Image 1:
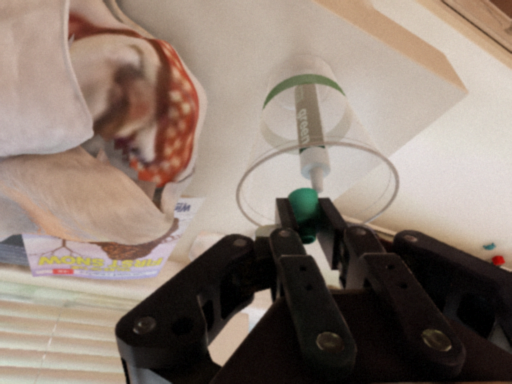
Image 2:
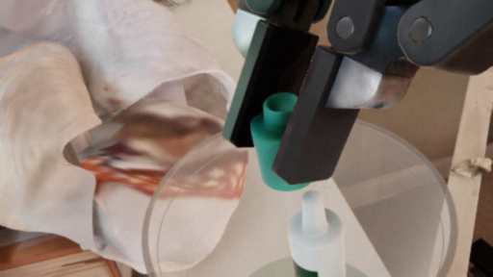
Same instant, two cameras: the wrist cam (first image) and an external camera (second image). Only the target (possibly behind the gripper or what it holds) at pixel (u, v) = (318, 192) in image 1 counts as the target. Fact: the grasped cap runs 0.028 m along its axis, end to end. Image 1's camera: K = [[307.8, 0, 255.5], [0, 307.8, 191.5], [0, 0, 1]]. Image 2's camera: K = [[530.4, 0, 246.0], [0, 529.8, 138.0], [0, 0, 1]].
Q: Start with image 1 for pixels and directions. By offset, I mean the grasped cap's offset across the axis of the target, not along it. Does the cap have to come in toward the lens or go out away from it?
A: out

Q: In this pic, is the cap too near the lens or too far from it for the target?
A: Too near

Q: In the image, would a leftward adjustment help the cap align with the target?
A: No

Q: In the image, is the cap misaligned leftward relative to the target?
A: Yes
